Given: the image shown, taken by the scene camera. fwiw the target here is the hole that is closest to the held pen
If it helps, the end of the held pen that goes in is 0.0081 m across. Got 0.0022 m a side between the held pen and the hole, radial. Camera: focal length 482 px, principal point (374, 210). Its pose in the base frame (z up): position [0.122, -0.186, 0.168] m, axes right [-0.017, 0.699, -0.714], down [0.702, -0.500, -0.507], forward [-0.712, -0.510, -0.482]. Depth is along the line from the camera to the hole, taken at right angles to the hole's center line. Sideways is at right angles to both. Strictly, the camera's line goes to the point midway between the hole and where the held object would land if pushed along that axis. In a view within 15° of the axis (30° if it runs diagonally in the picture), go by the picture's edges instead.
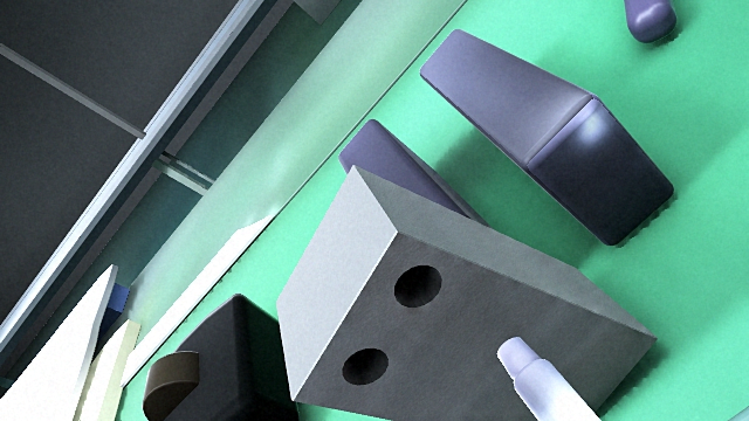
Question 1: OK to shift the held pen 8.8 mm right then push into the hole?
No. That move goes the wrong way. Swing the held pen's tail end 2.5 degrees left and 10.0 degrees closer to the camera, pivoting on its leading end. Shift the held pen 8.8 mm left. Then push it straight in.
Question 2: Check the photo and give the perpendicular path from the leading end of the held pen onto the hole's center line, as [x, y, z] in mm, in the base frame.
[3.5, -7.8, 2.1]
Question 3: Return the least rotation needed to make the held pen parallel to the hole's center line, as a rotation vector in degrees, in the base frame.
[4, -9, 1]
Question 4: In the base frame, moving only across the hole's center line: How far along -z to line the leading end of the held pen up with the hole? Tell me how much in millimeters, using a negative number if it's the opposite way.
-2.1
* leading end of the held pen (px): (509, 347)
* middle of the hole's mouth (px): (418, 286)
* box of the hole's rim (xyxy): [394, 265, 441, 307]
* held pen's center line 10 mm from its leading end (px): (544, 390)
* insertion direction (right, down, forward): [-0.27, -0.43, 0.86]
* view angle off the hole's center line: 41.2 degrees
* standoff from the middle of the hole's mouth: 29.5 mm
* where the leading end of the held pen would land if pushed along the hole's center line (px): (447, 265)
